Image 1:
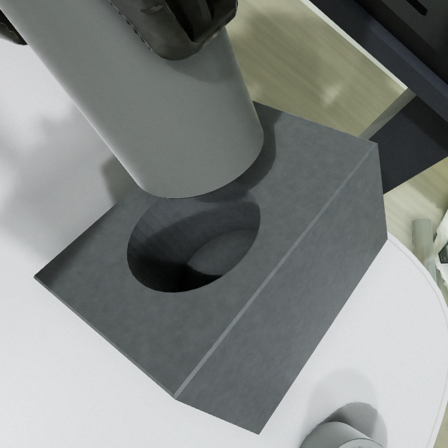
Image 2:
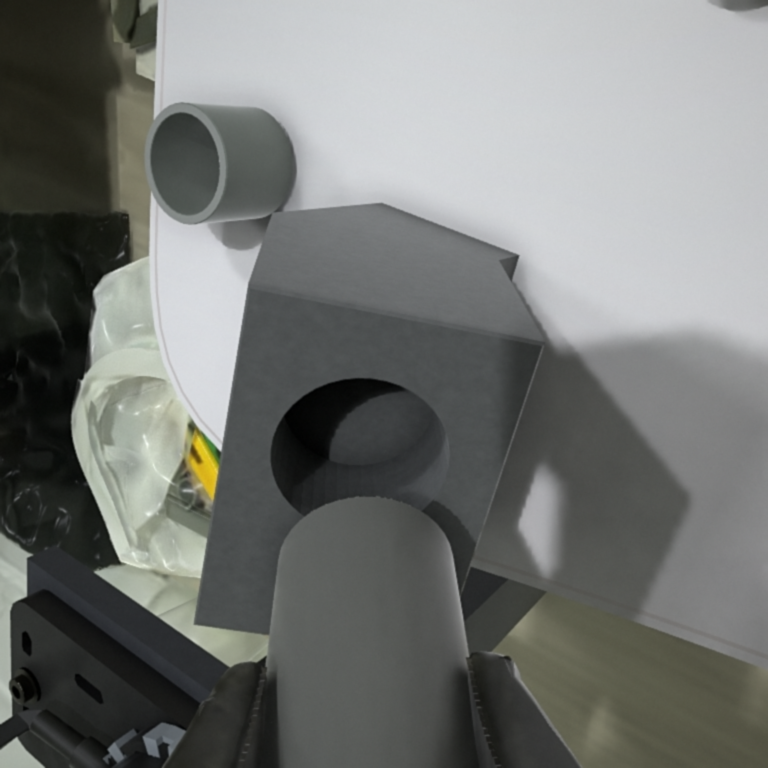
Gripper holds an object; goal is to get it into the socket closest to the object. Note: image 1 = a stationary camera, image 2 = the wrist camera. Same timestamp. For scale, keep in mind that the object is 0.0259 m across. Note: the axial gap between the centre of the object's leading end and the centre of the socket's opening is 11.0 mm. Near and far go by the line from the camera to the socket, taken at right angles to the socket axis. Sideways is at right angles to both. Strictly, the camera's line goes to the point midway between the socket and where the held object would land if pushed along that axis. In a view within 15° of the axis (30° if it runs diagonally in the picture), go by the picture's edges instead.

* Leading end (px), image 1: (200, 150)
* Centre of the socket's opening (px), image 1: (194, 229)
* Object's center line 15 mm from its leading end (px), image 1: (164, 84)
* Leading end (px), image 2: (365, 565)
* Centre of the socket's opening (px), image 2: (360, 458)
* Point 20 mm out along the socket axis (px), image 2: (362, 536)
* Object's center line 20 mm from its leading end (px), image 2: (368, 670)
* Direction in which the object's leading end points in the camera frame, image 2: [-0.03, -0.47, 0.88]
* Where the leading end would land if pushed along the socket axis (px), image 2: (364, 522)
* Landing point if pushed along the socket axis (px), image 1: (222, 186)

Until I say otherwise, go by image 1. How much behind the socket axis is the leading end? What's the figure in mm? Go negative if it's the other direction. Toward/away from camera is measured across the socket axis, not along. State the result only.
6.8

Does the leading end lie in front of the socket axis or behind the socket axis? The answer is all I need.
Behind

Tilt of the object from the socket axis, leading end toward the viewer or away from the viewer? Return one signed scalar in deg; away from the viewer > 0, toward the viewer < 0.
-1.1

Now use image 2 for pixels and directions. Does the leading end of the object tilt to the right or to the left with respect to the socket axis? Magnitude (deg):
0.4 degrees right

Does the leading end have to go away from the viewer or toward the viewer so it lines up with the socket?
Toward
